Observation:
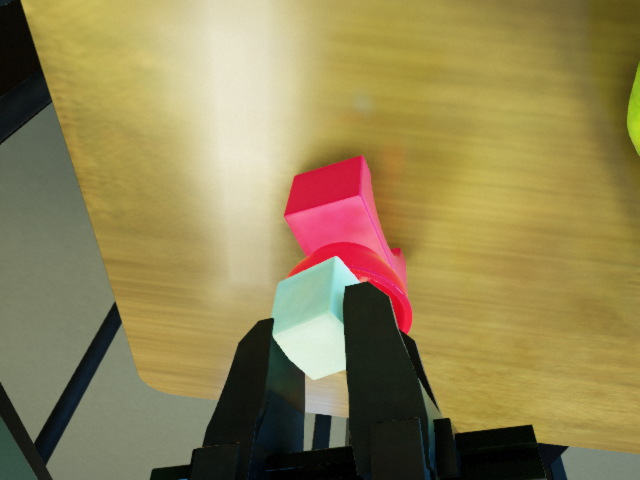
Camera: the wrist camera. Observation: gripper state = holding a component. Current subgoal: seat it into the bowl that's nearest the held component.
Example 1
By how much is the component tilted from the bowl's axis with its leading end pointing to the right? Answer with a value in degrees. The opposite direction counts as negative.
-0.8
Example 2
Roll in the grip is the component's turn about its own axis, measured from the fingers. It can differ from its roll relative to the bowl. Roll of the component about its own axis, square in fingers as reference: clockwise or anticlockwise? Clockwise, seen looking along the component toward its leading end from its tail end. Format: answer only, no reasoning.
anticlockwise
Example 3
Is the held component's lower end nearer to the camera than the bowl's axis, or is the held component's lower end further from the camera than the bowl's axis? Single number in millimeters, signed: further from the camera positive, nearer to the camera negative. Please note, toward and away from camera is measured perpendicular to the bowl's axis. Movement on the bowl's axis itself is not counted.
-13.5
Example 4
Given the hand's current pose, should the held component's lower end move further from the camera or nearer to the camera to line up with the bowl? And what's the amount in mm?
further, 13.5 mm
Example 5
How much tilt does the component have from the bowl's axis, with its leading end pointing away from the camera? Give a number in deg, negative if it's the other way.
0.7
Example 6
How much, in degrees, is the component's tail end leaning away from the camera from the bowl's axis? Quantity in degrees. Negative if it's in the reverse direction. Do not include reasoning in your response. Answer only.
-0.7
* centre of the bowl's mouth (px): [342, 318]
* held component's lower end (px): [327, 291]
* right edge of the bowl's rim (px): [404, 325]
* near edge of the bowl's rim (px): [347, 274]
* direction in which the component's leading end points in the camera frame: [0.09, -0.64, 0.76]
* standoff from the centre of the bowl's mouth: 0.8 mm
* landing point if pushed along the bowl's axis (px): [327, 289]
